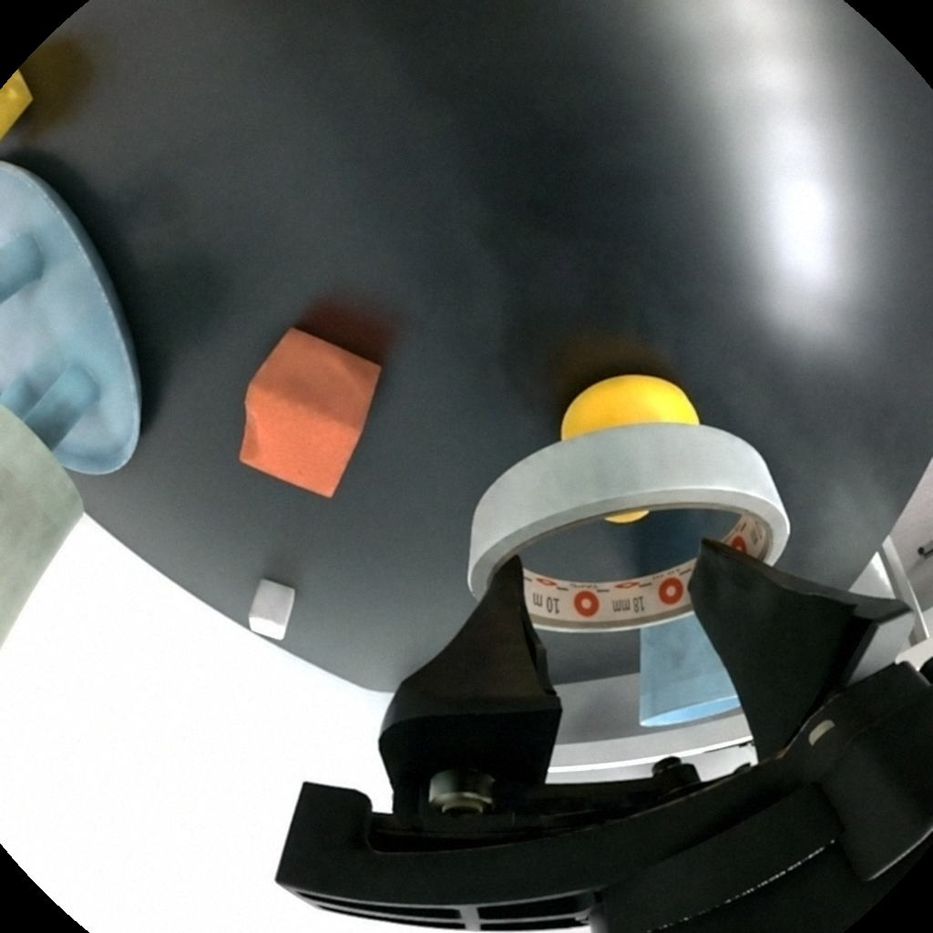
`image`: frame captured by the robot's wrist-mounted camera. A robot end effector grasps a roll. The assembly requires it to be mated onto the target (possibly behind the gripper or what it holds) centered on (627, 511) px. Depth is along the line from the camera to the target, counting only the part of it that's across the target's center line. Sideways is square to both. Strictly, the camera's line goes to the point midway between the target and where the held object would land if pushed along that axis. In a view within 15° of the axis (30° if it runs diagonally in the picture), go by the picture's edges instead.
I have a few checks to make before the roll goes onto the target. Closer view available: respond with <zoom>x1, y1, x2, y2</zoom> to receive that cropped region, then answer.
<zoom>450, 280, 930, 760</zoom>
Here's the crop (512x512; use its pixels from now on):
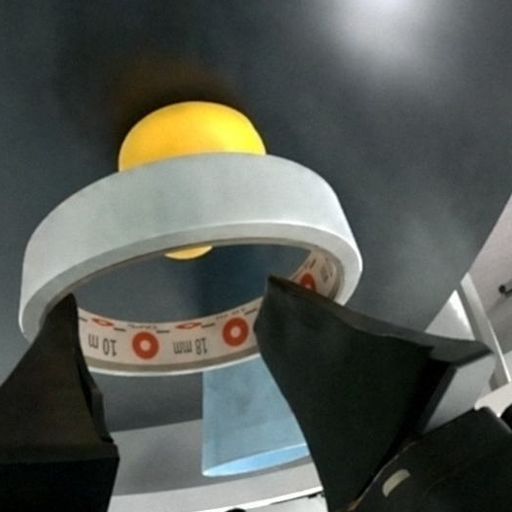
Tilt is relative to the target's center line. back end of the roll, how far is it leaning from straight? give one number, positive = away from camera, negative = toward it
+3.3°
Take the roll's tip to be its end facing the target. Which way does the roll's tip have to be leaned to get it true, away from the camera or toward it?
Away
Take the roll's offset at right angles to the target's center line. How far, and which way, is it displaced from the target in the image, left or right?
2.1 mm left
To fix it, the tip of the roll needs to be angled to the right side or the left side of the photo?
It needs to be angled to the left side.
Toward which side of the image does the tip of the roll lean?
Right
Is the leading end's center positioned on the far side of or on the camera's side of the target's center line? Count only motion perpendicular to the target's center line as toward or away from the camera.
Far side
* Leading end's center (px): [186, 266]
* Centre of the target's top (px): [189, 246]
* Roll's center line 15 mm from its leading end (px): [193, 315]
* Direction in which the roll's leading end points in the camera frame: [0.07, -0.77, 0.63]
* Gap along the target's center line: 4.3 mm
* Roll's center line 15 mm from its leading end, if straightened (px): [195, 313]
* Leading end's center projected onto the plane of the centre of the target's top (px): [183, 253]
